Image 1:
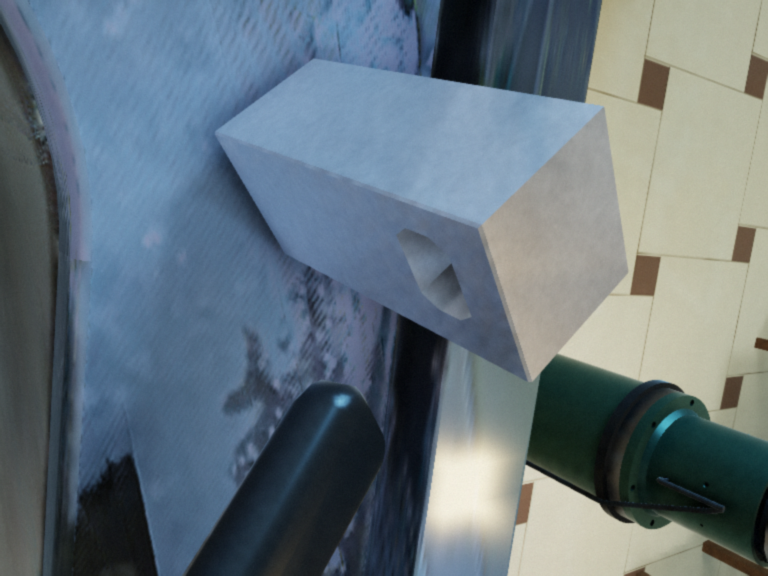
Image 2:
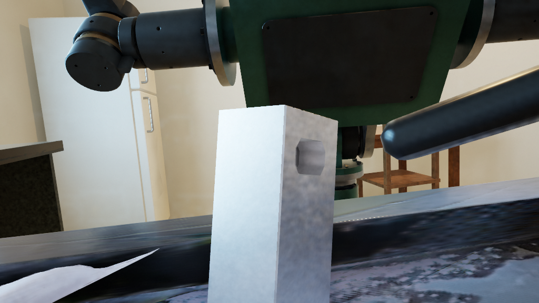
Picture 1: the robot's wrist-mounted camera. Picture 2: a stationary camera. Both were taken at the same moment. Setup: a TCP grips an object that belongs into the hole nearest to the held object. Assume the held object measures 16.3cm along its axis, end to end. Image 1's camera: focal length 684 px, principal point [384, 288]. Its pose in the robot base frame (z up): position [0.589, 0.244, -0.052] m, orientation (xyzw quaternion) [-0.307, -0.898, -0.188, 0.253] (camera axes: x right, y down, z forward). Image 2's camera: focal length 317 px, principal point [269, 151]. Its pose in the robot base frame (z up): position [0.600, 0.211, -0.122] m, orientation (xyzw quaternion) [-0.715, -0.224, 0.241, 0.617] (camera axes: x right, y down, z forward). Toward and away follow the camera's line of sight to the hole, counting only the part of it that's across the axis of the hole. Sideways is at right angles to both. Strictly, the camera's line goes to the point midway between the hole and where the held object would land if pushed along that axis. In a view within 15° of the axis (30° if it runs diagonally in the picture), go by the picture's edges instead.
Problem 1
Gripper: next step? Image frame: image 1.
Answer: Tilt the object's back end 12 degrees up in the image and 15 degrees away from the camera, pivoting on its leading end. Move the object 5.5 mm up in the image and 0.7 mm away from the camera. Then slide it straight in.
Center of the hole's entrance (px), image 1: [434, 276]
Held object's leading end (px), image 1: [355, 402]
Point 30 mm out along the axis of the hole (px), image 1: [302, 403]
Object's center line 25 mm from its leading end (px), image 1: [266, 552]
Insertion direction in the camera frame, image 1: [0.68, -0.65, 0.34]
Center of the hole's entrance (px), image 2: [311, 157]
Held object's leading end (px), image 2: [387, 145]
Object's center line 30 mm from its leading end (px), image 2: [505, 105]
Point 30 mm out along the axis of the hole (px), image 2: [403, 161]
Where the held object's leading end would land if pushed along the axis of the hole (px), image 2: [316, 145]
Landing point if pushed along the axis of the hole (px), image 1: [458, 298]
